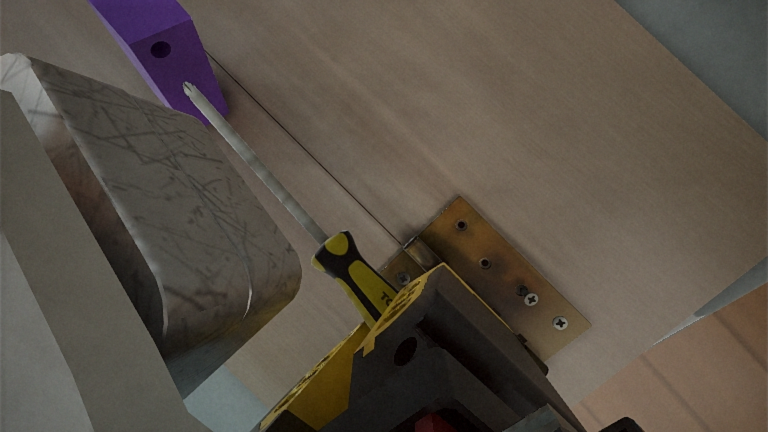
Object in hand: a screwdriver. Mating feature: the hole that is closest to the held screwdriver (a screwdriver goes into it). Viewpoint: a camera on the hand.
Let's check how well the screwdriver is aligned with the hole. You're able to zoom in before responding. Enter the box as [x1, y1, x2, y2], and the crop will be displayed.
[110, 20, 230, 140]
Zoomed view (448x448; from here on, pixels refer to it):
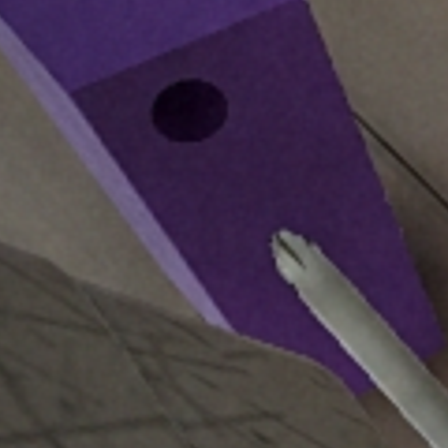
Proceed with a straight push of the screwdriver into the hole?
Not yet. Shift the screwdriver 0.2 cm right and 0.2 cm to the near side. Then slide it straight in.
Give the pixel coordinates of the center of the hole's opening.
(190, 111)
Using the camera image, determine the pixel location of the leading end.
(277, 235)
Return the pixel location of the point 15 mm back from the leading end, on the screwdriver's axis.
(362, 332)
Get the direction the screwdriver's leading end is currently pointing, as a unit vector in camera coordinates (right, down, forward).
[-0.67, -0.75, 0.03]
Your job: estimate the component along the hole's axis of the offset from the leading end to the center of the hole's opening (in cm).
1.6
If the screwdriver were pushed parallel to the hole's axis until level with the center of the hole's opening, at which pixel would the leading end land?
(186, 132)
